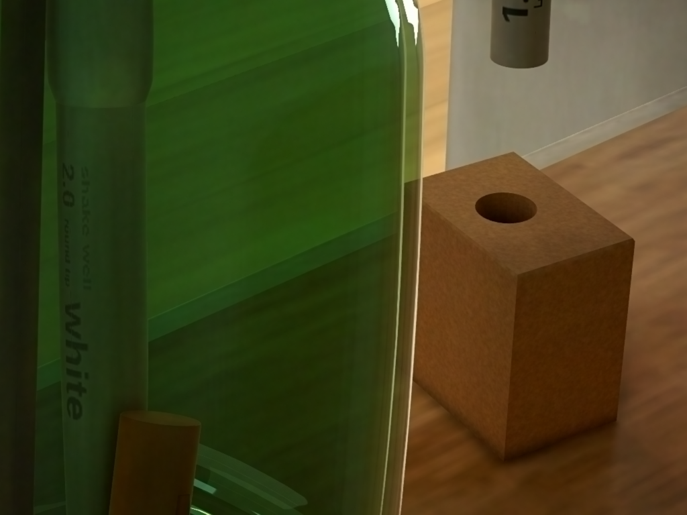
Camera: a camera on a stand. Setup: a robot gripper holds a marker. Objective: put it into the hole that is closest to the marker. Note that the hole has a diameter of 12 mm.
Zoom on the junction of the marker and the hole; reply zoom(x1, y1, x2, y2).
zoom(310, 0, 680, 370)
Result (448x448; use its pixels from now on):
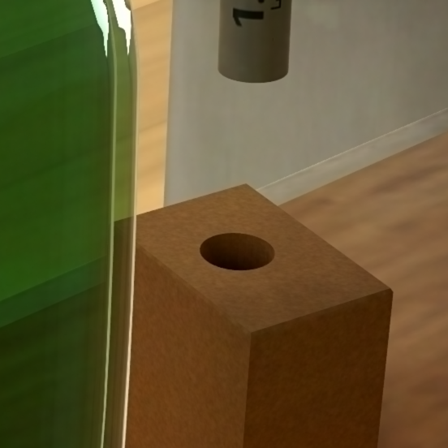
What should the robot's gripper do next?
Tilt the marker's upper end 5.5° to the near side, pivoting on its leading end. Move the marker 5.1 mm to the near side. Then guide it straight in.
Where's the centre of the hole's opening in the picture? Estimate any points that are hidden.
(237,251)
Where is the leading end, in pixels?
(252,70)
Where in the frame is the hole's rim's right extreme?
(274,254)
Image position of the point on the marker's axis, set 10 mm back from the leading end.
(255,10)
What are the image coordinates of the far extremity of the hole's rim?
(238,232)
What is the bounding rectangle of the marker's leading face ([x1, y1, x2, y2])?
[217, 58, 288, 83]
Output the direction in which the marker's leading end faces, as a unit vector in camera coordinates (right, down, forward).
[-0.01, 0.90, 0.43]
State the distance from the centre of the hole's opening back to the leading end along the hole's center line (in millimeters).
29.8
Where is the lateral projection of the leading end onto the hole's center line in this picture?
(248,85)
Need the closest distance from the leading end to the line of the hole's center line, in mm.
5.1
